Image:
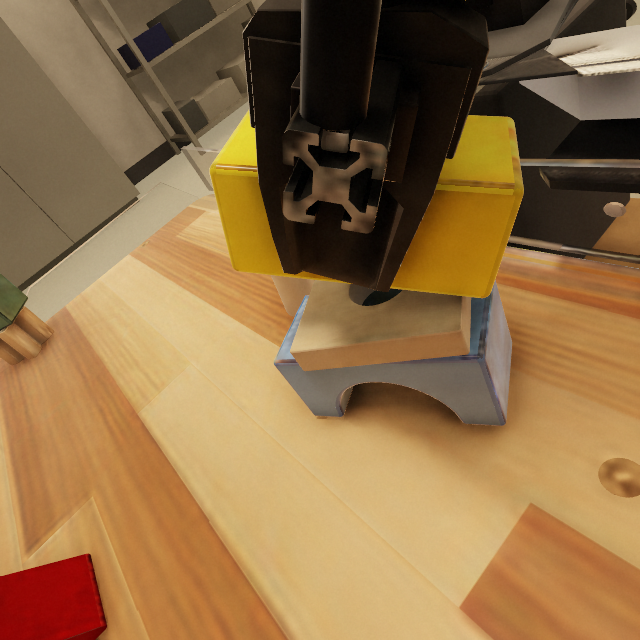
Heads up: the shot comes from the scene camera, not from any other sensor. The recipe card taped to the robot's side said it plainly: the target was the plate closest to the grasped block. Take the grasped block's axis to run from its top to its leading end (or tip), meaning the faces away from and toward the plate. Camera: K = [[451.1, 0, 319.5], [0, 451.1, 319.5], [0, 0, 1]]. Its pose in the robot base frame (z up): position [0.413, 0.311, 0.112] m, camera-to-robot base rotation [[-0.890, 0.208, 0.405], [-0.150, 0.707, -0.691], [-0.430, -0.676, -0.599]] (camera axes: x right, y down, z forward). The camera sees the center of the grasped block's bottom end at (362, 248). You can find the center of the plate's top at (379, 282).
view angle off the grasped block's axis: 49.8 deg
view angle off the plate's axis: 53.7 deg
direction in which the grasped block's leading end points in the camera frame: [0.05, 0.65, 0.76]
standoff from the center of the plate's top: 12.5 mm
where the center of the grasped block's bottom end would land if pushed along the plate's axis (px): (380, 283)
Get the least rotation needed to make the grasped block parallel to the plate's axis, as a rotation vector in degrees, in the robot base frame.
[4, 23, 0]
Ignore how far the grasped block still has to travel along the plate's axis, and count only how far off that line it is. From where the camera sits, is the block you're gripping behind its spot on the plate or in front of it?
In front
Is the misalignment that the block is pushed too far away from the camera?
No
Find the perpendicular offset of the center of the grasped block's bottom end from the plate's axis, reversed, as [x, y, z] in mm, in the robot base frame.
[0.2, -0.8, 0.0]
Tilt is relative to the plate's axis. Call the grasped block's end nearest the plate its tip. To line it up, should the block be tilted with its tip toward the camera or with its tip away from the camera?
Tilt it 12.1° with its tip toward the camera.
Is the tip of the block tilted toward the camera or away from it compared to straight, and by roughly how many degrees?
Away from the camera, 12.1°
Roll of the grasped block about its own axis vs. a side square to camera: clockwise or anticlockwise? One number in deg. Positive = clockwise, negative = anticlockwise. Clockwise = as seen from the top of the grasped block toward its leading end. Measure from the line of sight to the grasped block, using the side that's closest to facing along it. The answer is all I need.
7.3
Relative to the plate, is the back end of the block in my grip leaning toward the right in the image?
Yes
